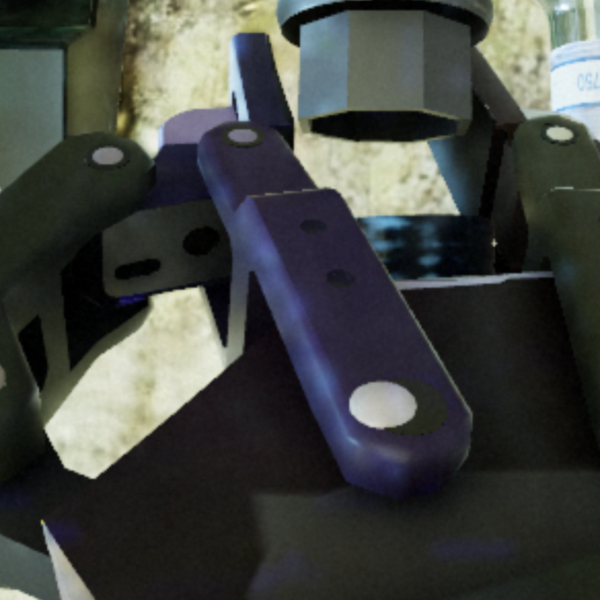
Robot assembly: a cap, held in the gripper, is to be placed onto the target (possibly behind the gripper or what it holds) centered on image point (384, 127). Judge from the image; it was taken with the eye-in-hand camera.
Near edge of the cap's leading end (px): (387, 215)
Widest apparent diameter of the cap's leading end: 214 px
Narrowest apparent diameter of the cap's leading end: 23 px
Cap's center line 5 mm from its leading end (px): (387, 261)
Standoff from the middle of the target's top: 14.5 mm
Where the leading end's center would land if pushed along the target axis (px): (389, 134)
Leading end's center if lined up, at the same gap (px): (381, 224)
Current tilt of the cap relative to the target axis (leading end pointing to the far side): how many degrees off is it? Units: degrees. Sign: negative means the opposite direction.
1
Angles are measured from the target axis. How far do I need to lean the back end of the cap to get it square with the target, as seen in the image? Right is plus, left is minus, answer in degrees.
-3°
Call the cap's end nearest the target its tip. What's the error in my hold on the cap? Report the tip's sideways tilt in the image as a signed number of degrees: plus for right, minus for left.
-3°
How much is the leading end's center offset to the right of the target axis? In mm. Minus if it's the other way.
0.8
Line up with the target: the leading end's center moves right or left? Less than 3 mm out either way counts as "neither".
neither
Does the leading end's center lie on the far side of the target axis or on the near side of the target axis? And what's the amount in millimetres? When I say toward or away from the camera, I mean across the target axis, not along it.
5.3 mm to the far side
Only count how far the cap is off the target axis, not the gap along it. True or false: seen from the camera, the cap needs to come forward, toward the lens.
True
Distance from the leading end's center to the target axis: 5.4 mm
